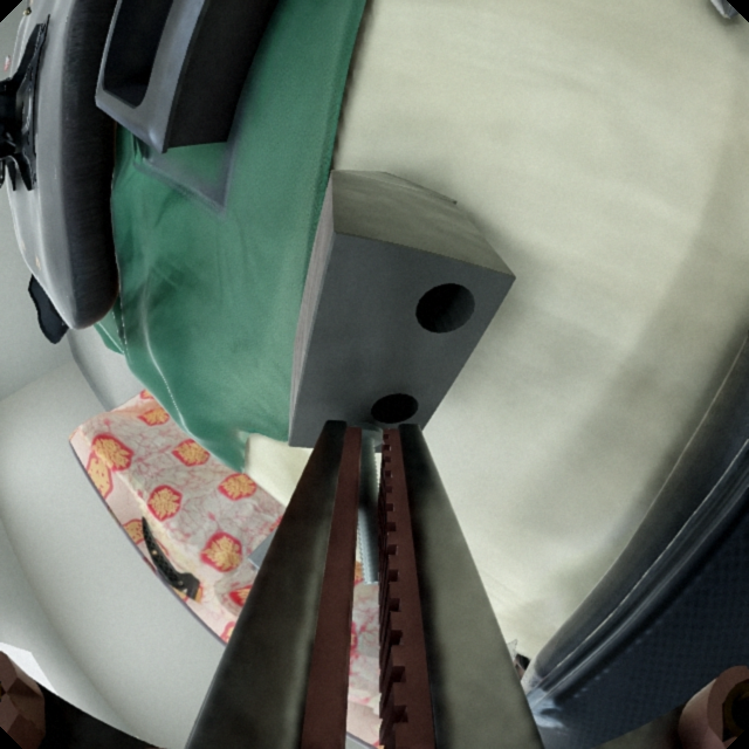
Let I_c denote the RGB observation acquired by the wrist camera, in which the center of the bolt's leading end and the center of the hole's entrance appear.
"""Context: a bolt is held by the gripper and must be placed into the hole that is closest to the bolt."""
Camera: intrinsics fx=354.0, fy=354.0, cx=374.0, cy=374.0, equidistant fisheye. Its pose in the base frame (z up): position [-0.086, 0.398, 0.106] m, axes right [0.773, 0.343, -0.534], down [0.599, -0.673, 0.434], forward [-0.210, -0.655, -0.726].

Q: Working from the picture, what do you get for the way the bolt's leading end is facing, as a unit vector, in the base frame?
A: [-0.69, 0.12, -0.72]
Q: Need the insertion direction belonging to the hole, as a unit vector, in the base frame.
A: [-0.66, 0.00, -0.75]
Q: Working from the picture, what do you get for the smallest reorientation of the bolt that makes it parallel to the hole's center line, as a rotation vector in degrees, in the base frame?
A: [-5, -2, 4]
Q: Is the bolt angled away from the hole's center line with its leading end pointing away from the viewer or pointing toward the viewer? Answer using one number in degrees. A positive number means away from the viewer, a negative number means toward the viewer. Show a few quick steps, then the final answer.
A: If it were straight, the bolt would be seen about 55° from end-on
It's seen about 62° from end-on
Its back end leans 62 - 55 = 7° away from the viewer, so its leading end points toward the viewer
Answer: -7
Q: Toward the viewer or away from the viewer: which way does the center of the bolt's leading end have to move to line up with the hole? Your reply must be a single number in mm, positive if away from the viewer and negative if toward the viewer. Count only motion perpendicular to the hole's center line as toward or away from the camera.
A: -1.7
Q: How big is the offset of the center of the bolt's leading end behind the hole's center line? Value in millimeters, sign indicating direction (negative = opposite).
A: 1.7
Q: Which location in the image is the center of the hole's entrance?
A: [394, 409]
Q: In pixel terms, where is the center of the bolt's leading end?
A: [360, 428]
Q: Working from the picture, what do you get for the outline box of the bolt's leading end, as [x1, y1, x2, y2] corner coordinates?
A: [340, 418, 380, 437]
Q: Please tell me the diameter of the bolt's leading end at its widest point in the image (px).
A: 40
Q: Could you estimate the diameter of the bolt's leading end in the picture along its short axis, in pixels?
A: 19
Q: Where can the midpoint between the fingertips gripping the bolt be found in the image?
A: [370, 472]
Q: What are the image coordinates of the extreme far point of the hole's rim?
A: [396, 423]
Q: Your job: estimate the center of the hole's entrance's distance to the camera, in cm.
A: 8.8 cm
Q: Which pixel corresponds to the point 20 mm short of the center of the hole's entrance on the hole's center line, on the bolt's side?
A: [408, 481]
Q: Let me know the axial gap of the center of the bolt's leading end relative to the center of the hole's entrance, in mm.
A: 3.0
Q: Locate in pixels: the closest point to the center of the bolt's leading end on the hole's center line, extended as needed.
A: [396, 419]
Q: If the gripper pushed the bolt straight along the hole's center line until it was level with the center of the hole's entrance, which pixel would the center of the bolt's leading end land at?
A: [359, 418]
